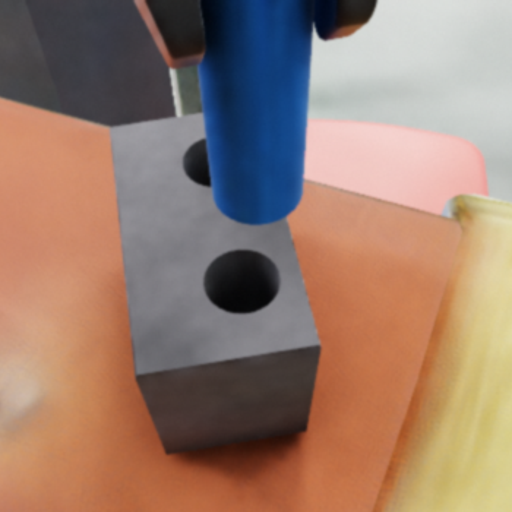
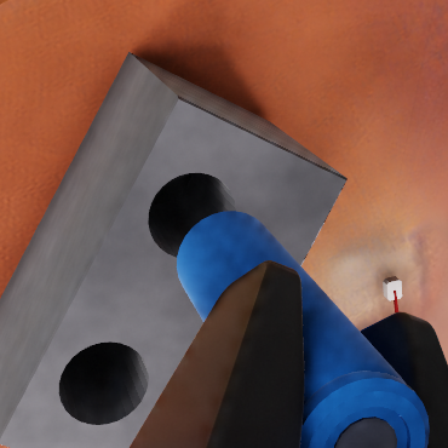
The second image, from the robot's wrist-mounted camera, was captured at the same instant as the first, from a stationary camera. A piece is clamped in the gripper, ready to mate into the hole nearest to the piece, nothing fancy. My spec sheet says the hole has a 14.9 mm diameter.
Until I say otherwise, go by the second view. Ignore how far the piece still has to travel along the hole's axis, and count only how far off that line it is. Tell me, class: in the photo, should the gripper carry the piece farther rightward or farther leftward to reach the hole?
It should carry it farther rightward.
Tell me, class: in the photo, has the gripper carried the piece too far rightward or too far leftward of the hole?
It has carried it too far leftward.
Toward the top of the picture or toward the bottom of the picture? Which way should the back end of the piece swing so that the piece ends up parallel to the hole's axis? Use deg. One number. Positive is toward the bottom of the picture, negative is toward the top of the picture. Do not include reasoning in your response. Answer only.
-1
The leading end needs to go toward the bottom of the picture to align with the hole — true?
yes
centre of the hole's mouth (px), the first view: (241, 280)
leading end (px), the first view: (257, 193)
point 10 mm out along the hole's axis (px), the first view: (240, 249)
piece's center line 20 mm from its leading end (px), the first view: (254, 86)
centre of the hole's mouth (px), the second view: (192, 216)
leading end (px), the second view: (224, 256)
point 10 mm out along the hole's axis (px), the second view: (208, 236)
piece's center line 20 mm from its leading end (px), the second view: (268, 316)
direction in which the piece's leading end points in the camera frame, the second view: [-0.33, -0.23, 0.92]
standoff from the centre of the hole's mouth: 26.0 mm
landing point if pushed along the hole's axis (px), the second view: (181, 200)
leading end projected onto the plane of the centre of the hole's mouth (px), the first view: (258, 285)
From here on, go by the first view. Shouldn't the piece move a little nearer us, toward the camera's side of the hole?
No
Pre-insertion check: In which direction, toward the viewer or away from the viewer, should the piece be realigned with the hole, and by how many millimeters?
Away from the viewer, 1.1 mm
